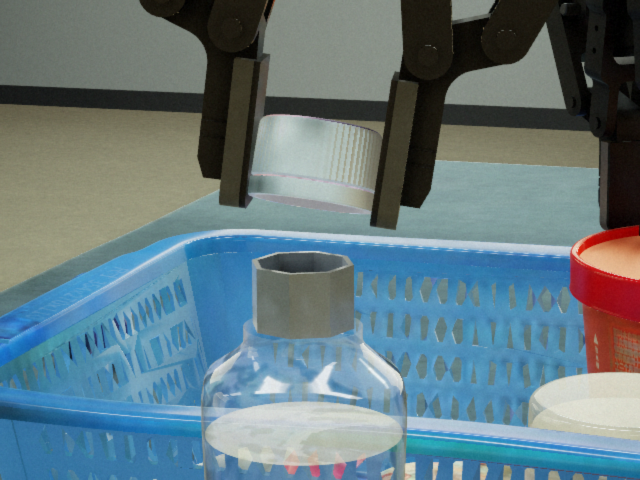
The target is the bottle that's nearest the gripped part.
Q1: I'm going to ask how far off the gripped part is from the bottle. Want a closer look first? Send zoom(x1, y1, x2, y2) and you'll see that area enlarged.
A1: zoom(170, 60, 400, 290)
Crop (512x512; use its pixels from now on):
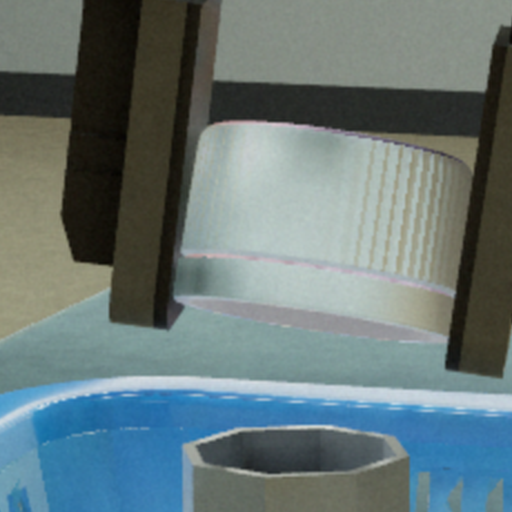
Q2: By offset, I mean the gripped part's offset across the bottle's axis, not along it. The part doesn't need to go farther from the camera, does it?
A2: Yes, it does.
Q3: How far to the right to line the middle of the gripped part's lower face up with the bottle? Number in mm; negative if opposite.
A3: -2.1
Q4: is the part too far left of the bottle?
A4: no
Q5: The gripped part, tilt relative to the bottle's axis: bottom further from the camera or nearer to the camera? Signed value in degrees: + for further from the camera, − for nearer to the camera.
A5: -16
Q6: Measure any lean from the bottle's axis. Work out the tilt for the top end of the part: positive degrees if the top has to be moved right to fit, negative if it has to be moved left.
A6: -9°
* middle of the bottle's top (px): [294, 450]
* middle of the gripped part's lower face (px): [312, 320]
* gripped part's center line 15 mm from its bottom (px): [331, 190]
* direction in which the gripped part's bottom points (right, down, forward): [-0.15, 0.99, -0.06]
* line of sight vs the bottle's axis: 77°
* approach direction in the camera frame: [0.01, 0.98, 0.22]
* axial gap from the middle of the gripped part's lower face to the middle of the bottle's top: 16.4 mm
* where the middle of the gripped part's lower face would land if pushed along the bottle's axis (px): [313, 461]
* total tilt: 18°
